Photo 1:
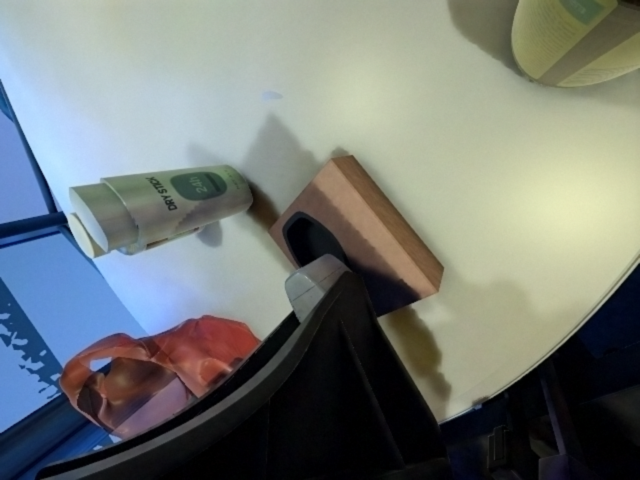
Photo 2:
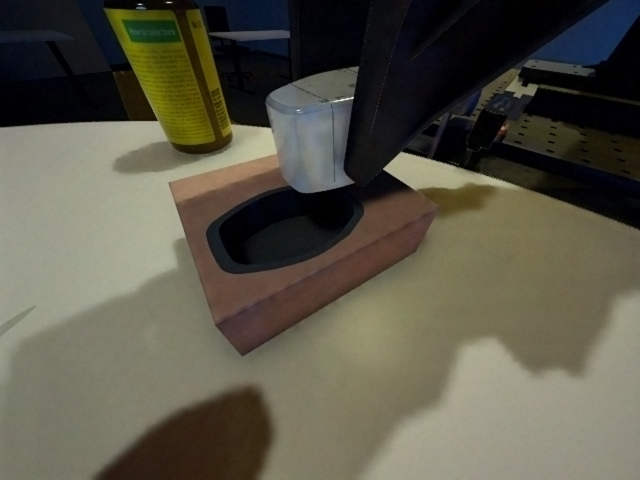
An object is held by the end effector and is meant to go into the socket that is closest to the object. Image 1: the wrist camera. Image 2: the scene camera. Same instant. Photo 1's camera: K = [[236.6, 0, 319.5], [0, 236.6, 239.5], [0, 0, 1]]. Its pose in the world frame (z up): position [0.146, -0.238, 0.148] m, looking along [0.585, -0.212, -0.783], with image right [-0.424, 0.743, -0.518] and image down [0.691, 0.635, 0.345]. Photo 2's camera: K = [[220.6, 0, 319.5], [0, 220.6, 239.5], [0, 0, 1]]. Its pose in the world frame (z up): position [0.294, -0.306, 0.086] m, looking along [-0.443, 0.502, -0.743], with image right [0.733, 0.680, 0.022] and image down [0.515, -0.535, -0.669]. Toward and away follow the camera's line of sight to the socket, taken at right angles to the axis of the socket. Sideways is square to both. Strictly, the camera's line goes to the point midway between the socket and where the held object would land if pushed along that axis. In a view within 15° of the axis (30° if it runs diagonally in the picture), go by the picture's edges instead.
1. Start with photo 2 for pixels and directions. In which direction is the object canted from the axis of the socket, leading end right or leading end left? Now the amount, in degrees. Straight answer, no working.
5° right
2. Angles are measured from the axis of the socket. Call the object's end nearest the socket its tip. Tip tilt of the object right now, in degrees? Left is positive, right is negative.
-5°
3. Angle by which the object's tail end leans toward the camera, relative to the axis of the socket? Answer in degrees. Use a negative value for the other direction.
2
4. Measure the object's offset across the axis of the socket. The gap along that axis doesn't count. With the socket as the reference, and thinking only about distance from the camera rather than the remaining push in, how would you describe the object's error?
Further from the camera than the target
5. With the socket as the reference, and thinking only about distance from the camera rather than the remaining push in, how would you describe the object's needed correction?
Closer to the camera
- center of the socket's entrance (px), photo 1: [315, 253]
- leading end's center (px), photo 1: [340, 289]
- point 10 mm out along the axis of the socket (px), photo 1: [307, 259]
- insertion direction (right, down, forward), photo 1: [0.52, -0.35, 0.78]
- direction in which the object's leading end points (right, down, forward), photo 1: [0.57, -0.26, 0.78]
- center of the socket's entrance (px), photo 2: [290, 218]
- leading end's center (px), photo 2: [337, 162]
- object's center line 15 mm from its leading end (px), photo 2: [337, 122]
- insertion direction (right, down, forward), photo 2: [-0.02, 0.67, 0.74]
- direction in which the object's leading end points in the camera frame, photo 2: [0.07, 0.64, 0.77]
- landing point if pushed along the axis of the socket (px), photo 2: [335, 186]
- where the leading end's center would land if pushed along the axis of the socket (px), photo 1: [348, 280]
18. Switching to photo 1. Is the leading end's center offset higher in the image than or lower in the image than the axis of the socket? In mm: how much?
27.2 mm lower
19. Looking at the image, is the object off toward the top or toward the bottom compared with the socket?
It's off toward the bottom of the image.
